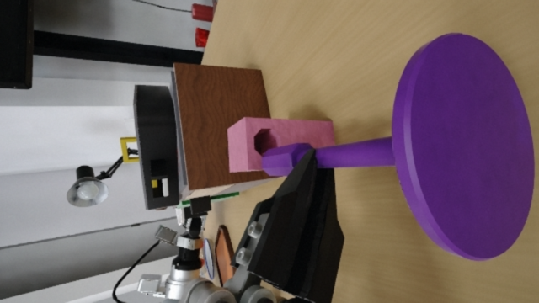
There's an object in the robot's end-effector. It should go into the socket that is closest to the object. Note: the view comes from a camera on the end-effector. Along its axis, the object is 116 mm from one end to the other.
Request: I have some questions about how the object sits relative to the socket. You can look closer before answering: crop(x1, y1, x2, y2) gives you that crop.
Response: crop(220, 110, 330, 220)
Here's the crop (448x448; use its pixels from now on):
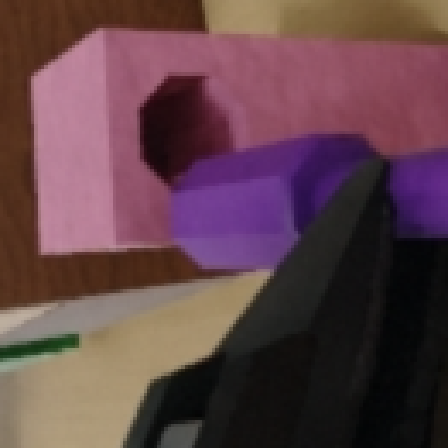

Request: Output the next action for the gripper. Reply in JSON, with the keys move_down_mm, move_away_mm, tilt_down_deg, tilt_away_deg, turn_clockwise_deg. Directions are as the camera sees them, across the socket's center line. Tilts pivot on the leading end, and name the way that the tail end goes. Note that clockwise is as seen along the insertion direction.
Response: {"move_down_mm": -14.4, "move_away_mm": 4.5, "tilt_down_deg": -1, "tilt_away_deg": 2, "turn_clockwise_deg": 0}
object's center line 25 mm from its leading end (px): [289, 206]
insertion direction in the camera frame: [-0.43, 0.11, 0.89]
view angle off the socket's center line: 27°
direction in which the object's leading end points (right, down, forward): [-0.41, 0.08, 0.91]
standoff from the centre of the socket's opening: 10.2 mm
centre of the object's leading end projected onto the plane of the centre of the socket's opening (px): [191, 217]
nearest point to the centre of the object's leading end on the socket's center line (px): [220, 125]
